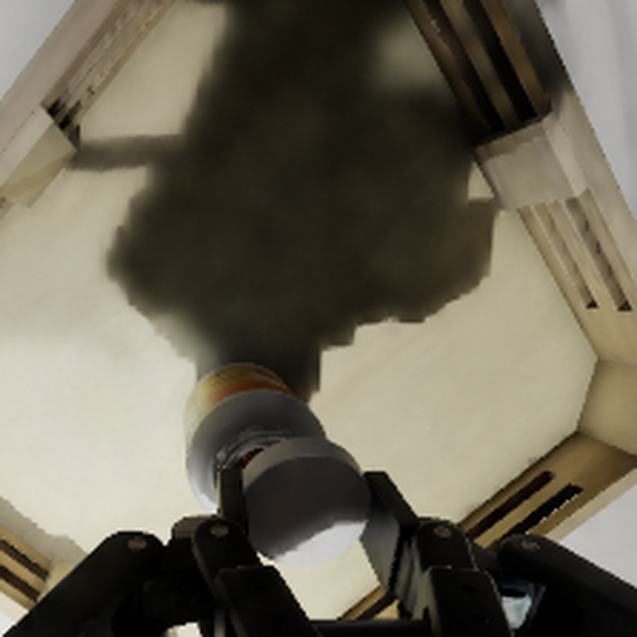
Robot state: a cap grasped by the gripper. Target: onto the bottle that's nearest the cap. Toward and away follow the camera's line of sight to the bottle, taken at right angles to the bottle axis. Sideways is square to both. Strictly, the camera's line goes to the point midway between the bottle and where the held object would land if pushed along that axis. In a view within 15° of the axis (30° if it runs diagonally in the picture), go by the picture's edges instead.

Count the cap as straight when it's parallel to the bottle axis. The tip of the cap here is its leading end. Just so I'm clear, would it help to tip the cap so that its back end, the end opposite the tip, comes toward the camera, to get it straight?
Yes
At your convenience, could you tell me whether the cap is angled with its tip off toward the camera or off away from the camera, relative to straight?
Toward
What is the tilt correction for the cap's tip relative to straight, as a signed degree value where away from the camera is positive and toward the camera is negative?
+9°
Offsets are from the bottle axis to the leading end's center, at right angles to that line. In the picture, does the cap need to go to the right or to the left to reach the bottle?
It needs to go to the left.
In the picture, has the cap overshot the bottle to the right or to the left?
It has overshot to the right.
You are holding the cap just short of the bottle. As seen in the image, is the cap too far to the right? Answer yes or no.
Yes
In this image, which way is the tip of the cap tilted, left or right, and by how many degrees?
Right, 9 degrees
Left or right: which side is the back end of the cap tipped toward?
Left
